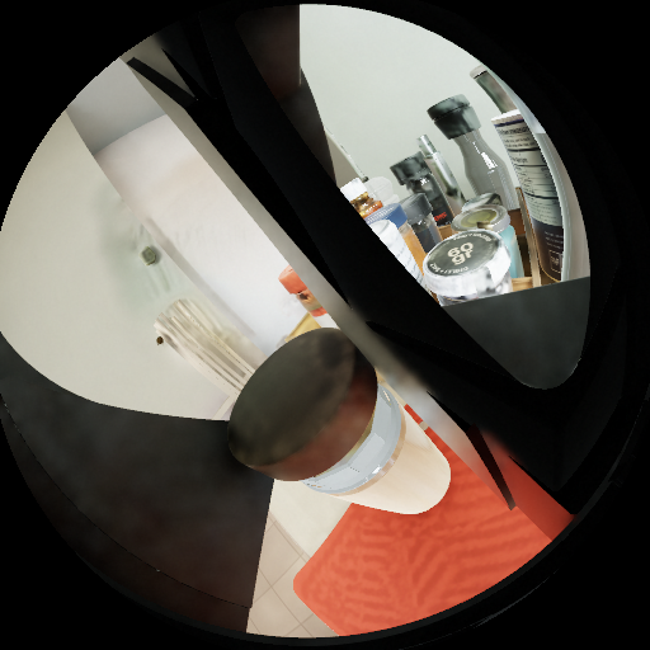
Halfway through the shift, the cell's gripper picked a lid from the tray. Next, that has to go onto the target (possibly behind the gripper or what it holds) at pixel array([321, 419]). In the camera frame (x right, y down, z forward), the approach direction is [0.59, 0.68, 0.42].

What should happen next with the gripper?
It's lined up and straight, so slide it straight on.
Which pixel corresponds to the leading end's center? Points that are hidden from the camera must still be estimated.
(306, 408)
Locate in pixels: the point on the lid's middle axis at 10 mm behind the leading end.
(286, 391)
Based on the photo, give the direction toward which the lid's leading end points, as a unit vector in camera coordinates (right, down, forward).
[0.59, 0.68, 0.43]
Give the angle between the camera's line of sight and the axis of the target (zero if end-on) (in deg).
49°
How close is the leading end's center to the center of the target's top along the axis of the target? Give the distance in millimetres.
7.3 mm
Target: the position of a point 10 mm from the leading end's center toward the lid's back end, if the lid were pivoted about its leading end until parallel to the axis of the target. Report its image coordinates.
(285, 391)
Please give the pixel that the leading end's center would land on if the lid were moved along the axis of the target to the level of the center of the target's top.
(320, 418)
